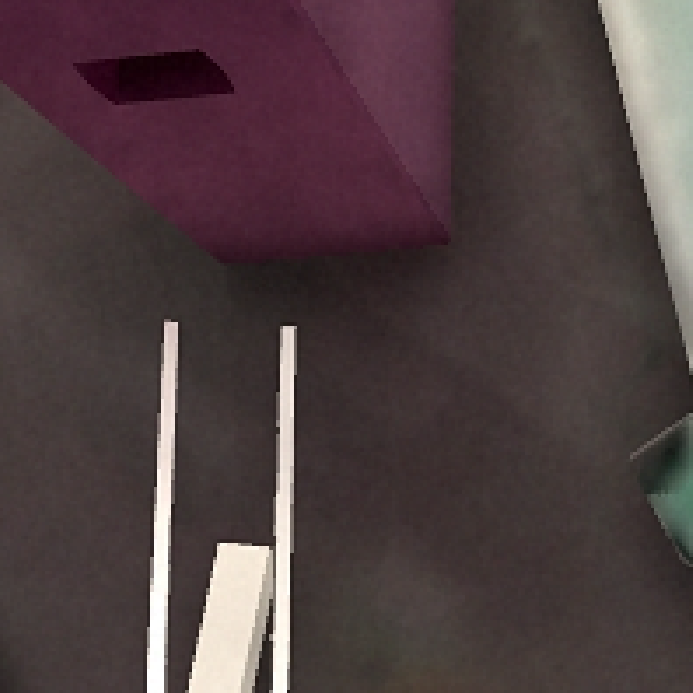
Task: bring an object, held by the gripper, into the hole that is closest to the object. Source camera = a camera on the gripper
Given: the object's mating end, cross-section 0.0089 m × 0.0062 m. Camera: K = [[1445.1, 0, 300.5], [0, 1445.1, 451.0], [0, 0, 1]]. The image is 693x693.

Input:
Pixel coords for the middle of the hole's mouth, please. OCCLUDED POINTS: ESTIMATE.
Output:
(156, 78)

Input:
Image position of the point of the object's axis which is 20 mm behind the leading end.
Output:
(221, 607)

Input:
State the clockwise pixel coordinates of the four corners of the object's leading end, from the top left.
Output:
(165, 320), (295, 325), (294, 334), (165, 328)

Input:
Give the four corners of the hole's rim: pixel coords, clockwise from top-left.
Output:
(67, 63), (205, 49), (241, 92), (111, 105)

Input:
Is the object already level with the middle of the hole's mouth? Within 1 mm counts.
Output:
No

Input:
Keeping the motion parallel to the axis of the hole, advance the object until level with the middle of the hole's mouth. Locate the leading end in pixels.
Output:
(238, 85)

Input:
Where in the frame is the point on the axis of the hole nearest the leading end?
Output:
(145, 322)

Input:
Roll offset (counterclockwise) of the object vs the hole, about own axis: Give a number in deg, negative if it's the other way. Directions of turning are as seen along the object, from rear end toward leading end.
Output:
-20

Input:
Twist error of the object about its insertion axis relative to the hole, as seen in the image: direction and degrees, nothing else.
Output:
clockwise 20°

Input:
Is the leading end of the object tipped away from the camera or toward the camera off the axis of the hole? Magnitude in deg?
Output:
Away, 14°

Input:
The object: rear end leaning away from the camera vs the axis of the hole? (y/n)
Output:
No

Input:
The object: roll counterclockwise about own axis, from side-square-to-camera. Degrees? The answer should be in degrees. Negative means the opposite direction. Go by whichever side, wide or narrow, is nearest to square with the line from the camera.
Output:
0

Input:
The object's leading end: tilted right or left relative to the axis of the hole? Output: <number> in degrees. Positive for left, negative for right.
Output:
0
